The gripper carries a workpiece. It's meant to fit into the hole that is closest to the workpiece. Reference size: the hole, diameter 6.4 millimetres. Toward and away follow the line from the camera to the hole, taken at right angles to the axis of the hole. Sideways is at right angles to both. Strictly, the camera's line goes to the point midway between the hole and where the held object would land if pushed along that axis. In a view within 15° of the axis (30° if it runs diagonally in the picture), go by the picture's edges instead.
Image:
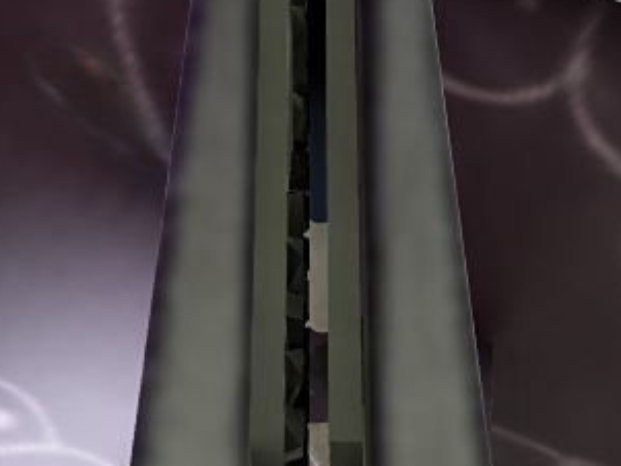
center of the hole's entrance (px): (330, 367)
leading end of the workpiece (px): (322, 326)
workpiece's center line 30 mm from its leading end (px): (316, 88)
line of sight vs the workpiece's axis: 40°
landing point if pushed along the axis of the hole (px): (329, 337)
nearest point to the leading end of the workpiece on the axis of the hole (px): (323, 357)
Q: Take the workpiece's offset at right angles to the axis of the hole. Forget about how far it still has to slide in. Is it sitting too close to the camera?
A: No
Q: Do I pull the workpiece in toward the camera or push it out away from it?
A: Pull it in toward the camera, 3.3 mm.
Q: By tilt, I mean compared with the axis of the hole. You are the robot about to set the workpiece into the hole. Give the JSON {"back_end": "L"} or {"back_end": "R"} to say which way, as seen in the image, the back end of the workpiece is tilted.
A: {"back_end": "R"}
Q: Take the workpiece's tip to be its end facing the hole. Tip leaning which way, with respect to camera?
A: Away from the camera.
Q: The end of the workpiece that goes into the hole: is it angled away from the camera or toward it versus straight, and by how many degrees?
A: Away from the camera, 10°
